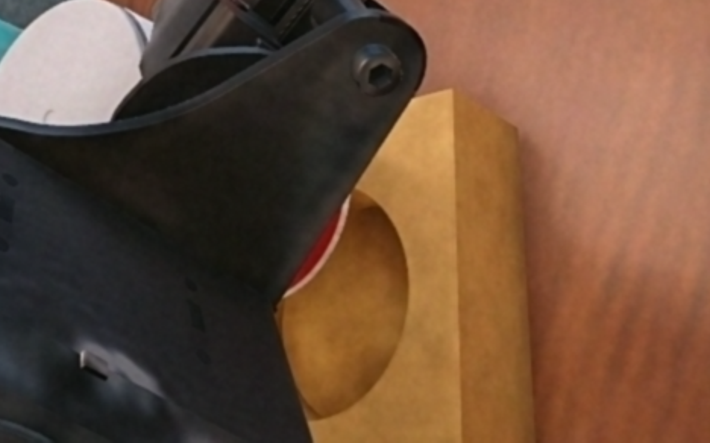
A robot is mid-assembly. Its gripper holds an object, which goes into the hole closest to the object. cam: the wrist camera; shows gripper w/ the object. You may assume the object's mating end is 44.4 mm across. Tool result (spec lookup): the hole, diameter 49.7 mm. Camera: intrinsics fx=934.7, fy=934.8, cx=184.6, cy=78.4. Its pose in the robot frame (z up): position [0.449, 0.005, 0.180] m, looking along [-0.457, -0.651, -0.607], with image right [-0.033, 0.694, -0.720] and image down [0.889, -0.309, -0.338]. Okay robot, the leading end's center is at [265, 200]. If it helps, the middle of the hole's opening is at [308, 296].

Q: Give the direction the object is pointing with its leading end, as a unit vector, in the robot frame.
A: [-0.04, -0.07, -1.00]
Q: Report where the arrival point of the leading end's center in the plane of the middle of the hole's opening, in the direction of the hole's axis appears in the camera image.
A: [301, 214]
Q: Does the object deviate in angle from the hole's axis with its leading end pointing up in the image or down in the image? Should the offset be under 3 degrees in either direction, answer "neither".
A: neither
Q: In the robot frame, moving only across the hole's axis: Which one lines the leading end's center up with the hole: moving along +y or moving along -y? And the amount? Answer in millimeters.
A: +y, 1.2 mm
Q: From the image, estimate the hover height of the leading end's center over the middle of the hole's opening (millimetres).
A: 12.1 mm
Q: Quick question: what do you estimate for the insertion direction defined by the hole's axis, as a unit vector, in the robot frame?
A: [0.00, 0.00, -1.00]
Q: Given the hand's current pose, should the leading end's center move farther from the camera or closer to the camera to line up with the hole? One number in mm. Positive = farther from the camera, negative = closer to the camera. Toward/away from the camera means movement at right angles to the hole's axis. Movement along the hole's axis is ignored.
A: -8.9
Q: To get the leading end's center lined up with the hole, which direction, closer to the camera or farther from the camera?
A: closer
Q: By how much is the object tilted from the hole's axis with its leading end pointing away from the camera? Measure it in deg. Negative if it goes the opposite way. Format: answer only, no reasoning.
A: 5
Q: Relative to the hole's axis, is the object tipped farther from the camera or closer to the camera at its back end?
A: closer
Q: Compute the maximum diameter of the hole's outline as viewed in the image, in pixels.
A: 241 px
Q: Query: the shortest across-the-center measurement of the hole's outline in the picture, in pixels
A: 182 px
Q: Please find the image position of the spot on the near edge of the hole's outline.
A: [402, 333]
